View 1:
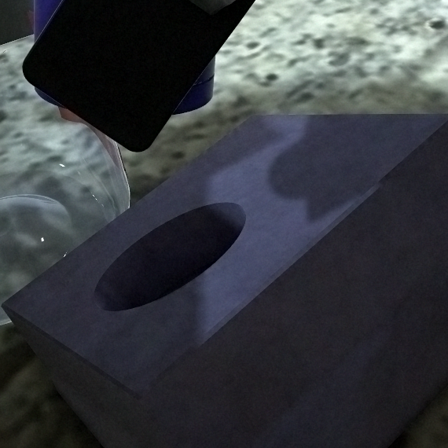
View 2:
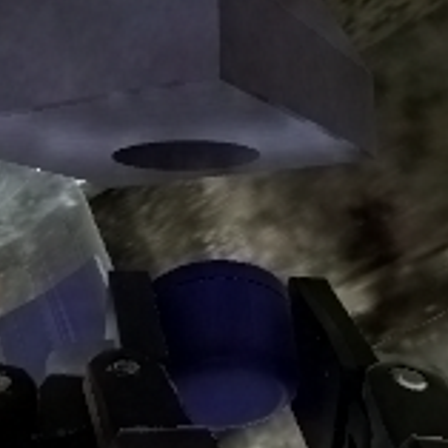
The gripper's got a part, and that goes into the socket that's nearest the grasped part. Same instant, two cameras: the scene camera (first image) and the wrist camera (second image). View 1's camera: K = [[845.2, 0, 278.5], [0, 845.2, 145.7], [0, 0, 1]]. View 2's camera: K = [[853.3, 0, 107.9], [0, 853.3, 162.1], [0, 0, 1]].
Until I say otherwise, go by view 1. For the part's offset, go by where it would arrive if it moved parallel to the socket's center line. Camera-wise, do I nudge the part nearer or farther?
farther
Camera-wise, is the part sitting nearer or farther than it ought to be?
nearer
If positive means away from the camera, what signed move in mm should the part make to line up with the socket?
+6.9 mm
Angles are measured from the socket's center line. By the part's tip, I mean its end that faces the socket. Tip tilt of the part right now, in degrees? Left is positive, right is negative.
+31°
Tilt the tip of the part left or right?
Right
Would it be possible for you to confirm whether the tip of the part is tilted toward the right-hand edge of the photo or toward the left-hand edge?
It is tilted toward the left-hand edge.
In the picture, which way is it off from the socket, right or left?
right
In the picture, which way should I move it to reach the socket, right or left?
left
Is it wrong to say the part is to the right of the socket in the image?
No
